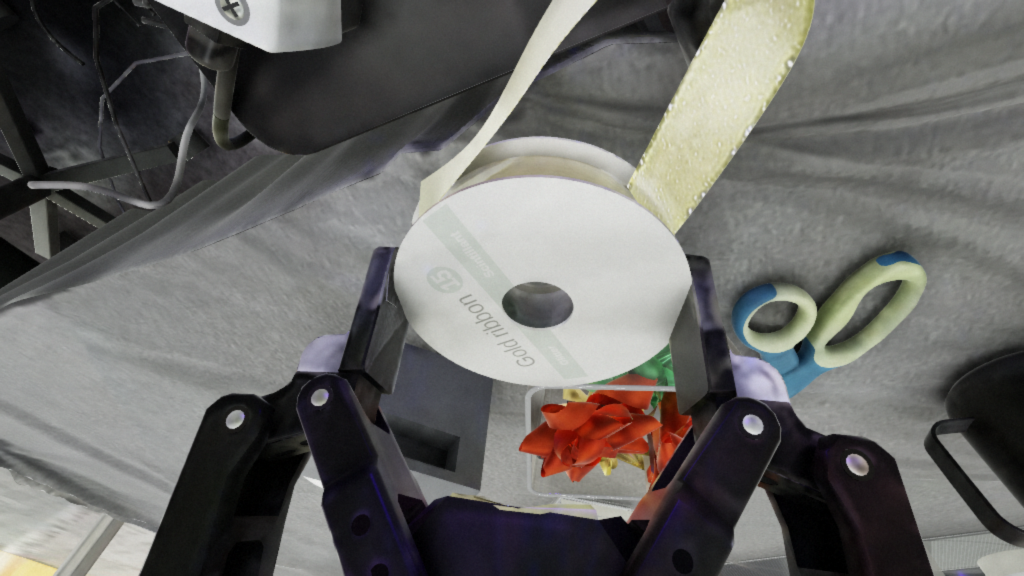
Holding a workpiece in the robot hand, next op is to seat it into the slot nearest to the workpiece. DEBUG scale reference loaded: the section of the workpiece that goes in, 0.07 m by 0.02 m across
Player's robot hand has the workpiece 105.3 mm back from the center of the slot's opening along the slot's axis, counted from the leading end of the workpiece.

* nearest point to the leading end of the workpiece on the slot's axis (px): [479, 315]
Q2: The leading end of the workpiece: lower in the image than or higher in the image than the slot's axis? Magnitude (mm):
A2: lower, 17.4 mm
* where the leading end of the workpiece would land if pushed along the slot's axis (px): [409, 470]
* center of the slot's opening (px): [399, 435]
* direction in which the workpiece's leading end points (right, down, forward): [-0.29, 0.67, 0.69]
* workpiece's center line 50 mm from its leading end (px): [547, 262]
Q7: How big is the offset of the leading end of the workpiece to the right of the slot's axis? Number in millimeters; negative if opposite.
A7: +9.6
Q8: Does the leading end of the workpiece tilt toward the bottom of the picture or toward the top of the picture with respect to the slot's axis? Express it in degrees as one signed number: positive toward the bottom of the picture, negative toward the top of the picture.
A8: -4
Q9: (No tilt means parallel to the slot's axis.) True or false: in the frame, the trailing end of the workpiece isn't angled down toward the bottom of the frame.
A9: False
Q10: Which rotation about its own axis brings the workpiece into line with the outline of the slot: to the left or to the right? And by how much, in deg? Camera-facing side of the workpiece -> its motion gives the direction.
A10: 0°
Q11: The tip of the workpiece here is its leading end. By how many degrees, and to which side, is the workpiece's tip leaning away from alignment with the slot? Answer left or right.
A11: 11 degrees, right
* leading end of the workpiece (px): [500, 357]
